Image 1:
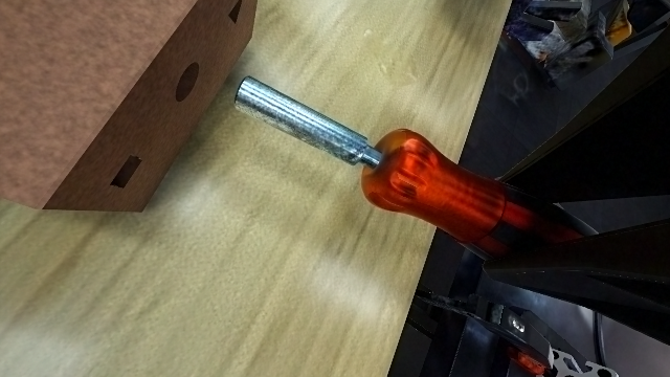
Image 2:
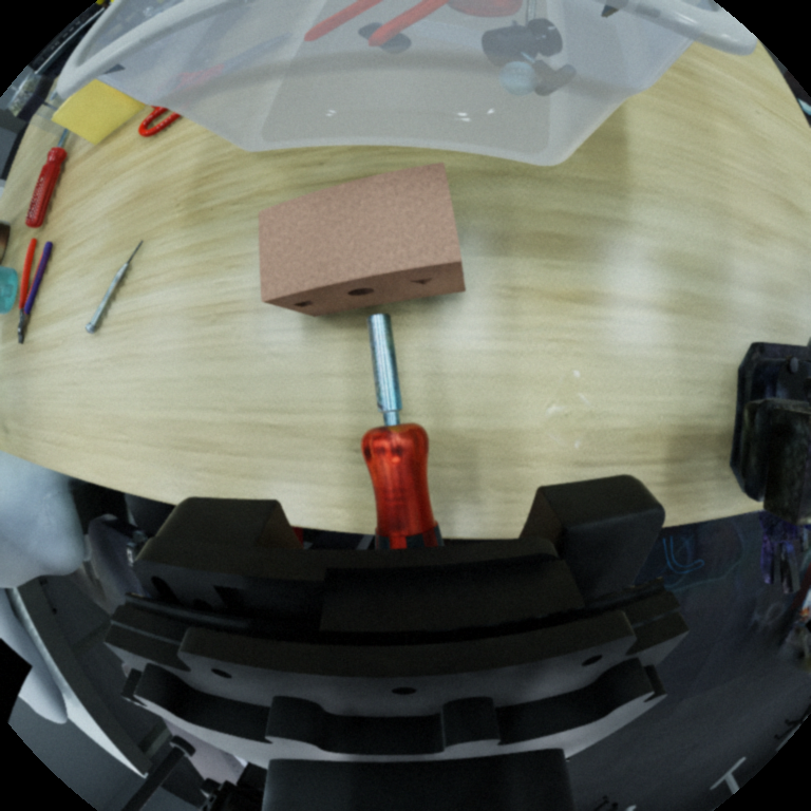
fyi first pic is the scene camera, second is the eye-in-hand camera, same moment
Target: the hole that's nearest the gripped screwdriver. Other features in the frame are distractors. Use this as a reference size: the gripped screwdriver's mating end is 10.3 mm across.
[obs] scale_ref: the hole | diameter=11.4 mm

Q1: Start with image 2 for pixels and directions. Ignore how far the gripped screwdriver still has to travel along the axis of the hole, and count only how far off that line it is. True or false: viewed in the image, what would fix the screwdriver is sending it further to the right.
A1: False
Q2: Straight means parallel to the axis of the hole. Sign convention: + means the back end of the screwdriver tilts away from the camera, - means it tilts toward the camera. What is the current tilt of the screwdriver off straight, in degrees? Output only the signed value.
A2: -6
